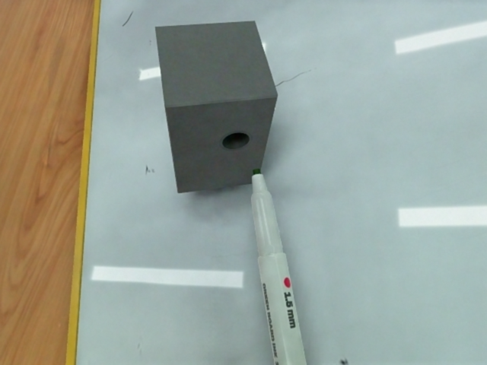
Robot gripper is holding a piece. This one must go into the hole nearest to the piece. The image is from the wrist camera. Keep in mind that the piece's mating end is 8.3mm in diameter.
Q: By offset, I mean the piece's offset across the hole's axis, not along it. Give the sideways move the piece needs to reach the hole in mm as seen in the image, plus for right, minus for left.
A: -5.1 mm

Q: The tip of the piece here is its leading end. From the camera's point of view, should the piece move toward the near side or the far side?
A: Toward the near side.

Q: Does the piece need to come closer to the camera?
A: Yes.

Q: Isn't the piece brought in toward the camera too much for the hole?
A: No

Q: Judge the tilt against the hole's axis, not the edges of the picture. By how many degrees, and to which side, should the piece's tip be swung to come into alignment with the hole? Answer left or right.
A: 3 degrees, left

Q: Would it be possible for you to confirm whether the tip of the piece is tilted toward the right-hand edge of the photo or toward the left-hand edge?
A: It is tilted toward the right-hand edge.

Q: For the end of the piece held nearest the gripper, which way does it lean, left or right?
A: left

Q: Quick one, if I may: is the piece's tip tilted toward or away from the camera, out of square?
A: Toward
